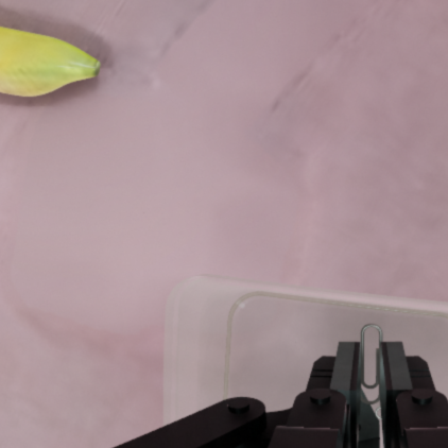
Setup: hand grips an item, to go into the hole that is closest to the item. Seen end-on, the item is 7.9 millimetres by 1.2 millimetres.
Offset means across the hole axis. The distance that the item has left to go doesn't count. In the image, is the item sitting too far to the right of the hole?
Yes
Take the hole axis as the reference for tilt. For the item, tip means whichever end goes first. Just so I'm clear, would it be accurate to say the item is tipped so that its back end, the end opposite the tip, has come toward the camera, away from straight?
Yes
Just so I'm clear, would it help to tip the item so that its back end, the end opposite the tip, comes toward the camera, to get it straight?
No
